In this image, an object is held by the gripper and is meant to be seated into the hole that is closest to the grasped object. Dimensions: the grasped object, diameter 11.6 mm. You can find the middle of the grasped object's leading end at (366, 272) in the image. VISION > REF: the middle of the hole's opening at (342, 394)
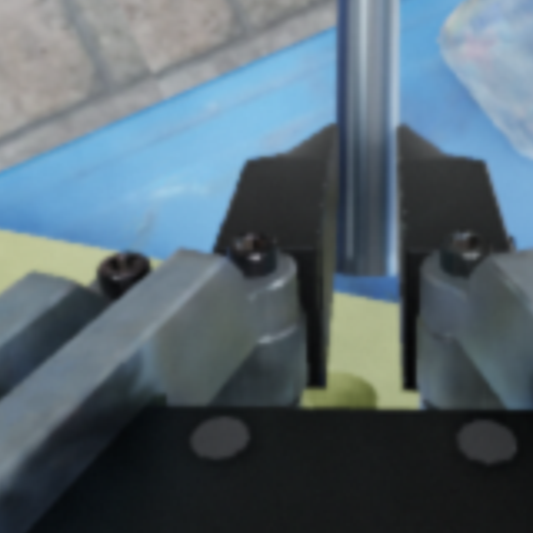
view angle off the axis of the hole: 52°
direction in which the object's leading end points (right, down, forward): [-0.01, 1.00, -0.05]
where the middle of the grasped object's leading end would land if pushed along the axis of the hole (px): (343, 395)
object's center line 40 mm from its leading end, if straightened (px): (404, 59)
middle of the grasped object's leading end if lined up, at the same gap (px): (364, 271)

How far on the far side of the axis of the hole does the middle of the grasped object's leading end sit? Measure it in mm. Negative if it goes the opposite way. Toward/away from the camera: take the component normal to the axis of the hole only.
0

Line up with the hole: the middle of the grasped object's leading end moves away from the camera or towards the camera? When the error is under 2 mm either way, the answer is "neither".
neither

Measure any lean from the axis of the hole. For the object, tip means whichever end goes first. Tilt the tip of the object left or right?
Left

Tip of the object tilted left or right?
Right

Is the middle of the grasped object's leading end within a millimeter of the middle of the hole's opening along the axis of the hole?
no

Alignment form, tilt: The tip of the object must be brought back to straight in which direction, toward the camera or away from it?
The tip must be brought back 22° away from the camera.
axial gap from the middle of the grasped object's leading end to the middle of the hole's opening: 27 mm
